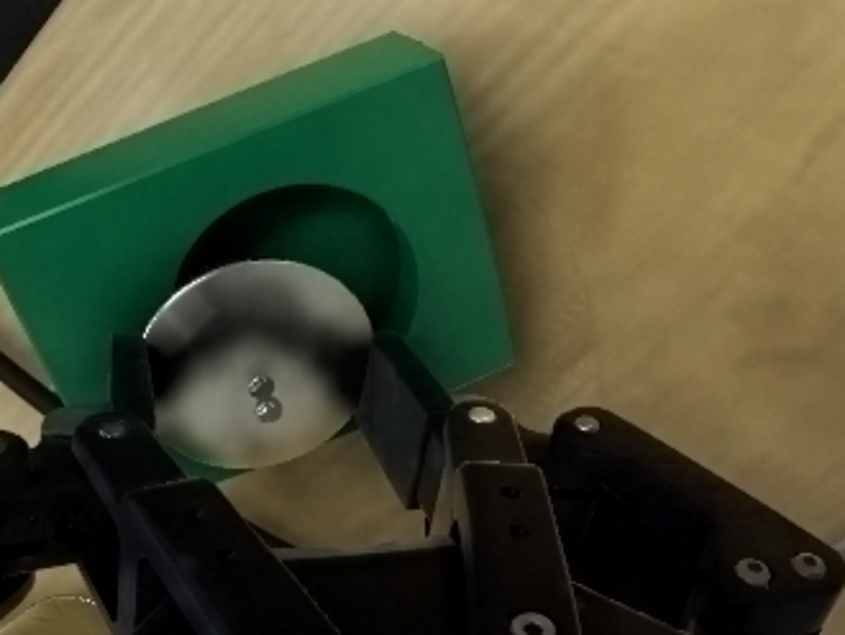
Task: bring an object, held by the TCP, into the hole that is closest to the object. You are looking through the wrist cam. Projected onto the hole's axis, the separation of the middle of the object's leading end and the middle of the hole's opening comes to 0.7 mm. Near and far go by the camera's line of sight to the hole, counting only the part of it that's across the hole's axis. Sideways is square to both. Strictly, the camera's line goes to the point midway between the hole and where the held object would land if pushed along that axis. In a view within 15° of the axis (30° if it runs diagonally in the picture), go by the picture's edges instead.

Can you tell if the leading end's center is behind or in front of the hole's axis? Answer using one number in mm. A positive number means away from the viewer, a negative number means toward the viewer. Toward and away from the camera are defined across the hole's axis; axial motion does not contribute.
6.0
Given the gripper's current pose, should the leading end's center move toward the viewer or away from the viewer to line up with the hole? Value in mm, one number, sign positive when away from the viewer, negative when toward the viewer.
-6.0
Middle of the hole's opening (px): (298, 305)
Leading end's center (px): (251, 353)
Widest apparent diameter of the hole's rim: 255 px
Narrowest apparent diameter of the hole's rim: 219 px
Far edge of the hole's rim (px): (334, 401)
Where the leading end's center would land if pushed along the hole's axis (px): (250, 351)
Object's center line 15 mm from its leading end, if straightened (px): (263, 390)
